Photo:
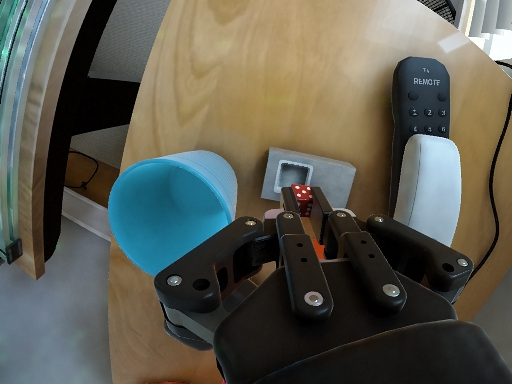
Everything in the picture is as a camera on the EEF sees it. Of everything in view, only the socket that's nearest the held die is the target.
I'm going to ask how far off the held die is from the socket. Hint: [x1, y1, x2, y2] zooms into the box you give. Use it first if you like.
[260, 130, 360, 230]
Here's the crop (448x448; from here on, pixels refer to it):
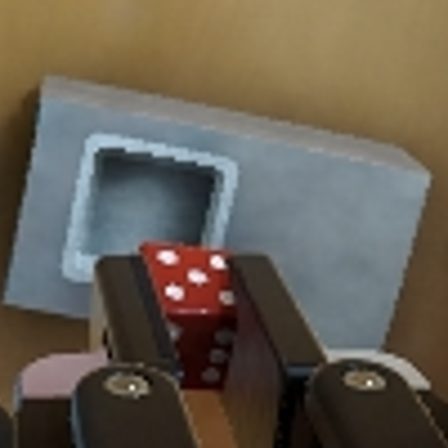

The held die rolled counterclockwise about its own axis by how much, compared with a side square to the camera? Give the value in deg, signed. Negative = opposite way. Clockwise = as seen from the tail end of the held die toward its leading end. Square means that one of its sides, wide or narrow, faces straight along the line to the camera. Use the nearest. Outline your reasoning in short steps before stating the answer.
Across its leading end, its midline runs from (128, 278) to (227, 288)
Square to the camera, that would run from (128, 293) to (228, 273)
So it's rolled about 22° clockwise
Answer: -22

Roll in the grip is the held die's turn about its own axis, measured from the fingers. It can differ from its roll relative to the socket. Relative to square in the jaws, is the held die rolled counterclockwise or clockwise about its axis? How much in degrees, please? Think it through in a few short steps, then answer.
Across its leading end, its midline runs from (128, 278) to (227, 288)
Square in the fingers, that would run from (127, 282) to (228, 283)
So it's rolled about 7° clockwise
Answer: clockwise, 7°

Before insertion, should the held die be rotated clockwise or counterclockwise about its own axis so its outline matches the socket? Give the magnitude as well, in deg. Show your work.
Across its leading end, its midline runs from (128, 278) to (227, 288)
Matched to the socket, that would run from (128, 277) to (226, 289)
So it's rolled about 2° counterclockwise
Answer: clockwise, 2°

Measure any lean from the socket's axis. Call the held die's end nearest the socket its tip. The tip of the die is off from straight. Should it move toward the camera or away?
away

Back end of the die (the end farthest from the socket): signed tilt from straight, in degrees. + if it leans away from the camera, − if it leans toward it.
21°

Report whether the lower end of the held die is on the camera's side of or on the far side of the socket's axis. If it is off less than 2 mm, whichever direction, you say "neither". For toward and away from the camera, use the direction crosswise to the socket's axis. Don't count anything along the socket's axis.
far side
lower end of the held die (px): (178, 283)
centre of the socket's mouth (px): (149, 219)
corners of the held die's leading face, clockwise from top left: (139, 237), (240, 248), (214, 325), (118, 316)
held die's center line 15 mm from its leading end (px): (191, 352)
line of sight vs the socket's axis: 16°
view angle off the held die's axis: 41°

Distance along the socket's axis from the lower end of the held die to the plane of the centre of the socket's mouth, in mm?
Hard to tell from this far: about 4 to 24 mm. A closer look would help.
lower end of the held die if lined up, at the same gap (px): (155, 252)
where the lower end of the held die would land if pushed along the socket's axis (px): (170, 247)
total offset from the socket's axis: 5.9 mm
